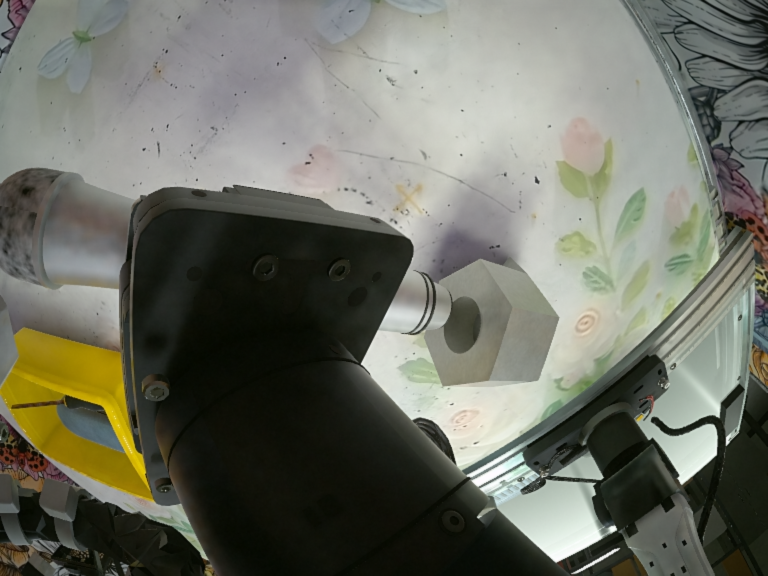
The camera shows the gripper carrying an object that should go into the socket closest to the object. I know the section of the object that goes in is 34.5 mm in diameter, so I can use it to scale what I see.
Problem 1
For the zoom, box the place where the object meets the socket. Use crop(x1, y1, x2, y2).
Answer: crop(360, 230, 540, 410)
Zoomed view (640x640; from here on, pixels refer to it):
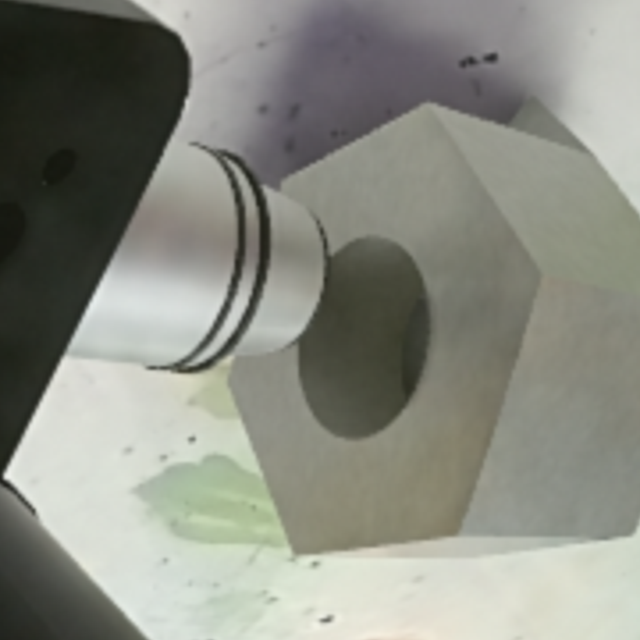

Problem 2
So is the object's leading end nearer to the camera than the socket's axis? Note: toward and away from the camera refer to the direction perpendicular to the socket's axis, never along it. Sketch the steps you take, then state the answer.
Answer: Leading end at (280, 277), socket at (359, 337)
Gap along the axis ≈ 20.5 mm
Pushed straight in, it lands at (377, 294)
Its miss has a component of 10.4 px nearer to the camera
Scale that way ≈ 3.73 px/mm
Offset = 10.4 / 3.73 = 2.8 mm
Final answer: yes

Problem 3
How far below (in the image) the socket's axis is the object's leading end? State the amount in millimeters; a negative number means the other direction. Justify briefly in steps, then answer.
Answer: Leading end at (280, 277), socket at (359, 337)
Gap along the axis ≈ 20.5 mm
Pushed straight in, it lands at (377, 294)
Its miss has a component of 44.9 px toward the top of the picture
Scale that way ≈ 5.89 px/mm
Offset = 44.9 / 5.89 = 7.6 mm
Final answer: -7.6
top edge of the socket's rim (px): (376, 235)
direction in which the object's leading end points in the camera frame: [0.86, 0.18, 0.48]
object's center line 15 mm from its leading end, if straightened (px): (202, 262)
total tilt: 3°
